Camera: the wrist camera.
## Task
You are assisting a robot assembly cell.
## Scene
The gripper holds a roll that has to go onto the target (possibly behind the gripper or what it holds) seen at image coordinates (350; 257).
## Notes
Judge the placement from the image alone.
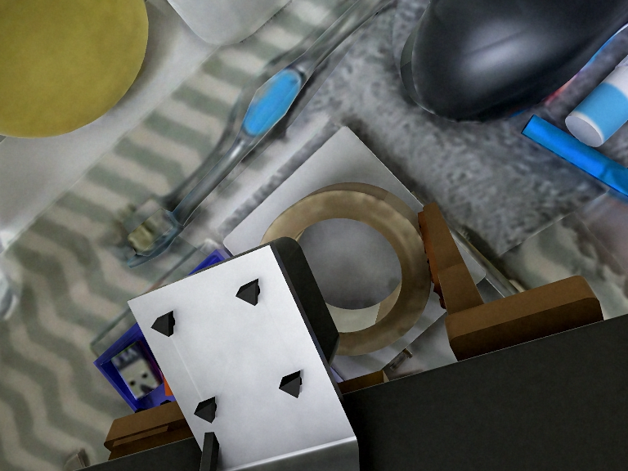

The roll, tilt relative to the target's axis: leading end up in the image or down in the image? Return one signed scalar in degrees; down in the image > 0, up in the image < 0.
-15

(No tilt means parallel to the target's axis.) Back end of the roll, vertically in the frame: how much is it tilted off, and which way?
15°, down

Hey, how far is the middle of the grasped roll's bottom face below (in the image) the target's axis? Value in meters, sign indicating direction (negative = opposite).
0.0005

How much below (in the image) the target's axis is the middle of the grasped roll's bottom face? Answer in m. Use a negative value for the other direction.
0.0005
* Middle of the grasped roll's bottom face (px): [349, 259]
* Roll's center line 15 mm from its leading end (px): [342, 272]
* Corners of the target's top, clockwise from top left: [219, 241], [344, 122], [489, 274], [355, 394]
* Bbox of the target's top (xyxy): [219, 122, 489, 394]
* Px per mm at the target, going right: 2.7
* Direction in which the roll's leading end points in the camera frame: [0.22, -0.23, 0.95]

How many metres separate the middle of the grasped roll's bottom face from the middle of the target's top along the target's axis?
Unclear from nearly end-on: probably 0.0040 to 0.0230 m. A look from the side would settle it.
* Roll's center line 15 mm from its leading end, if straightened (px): [347, 260]
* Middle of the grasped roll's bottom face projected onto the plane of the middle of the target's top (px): [351, 258]
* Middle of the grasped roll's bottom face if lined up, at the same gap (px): [348, 257]
